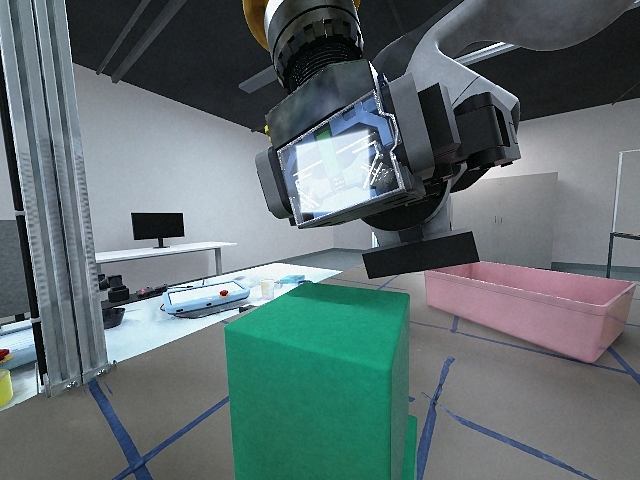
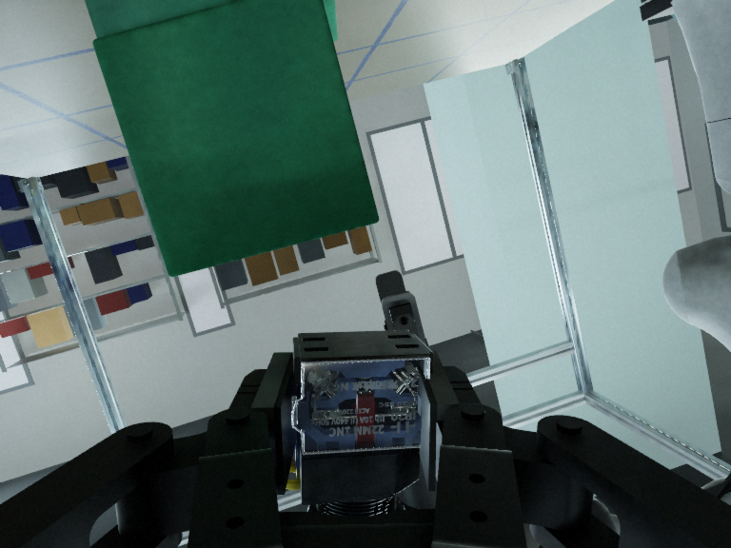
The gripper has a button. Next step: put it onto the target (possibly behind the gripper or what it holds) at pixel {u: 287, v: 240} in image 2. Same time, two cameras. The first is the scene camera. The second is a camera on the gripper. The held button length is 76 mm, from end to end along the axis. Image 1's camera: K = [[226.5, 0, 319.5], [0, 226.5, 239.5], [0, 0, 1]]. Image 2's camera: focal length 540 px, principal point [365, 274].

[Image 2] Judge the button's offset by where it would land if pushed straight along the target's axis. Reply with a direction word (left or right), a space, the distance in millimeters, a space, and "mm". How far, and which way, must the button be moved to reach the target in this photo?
left 10.9 mm
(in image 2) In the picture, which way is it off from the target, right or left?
right
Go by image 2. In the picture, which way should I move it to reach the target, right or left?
left
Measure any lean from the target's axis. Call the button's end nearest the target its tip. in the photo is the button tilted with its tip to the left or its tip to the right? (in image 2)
right
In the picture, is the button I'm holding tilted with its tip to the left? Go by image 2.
No
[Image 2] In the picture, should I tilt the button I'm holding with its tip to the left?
Yes
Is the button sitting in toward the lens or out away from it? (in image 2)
in
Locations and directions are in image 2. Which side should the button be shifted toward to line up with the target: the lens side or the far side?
the far side
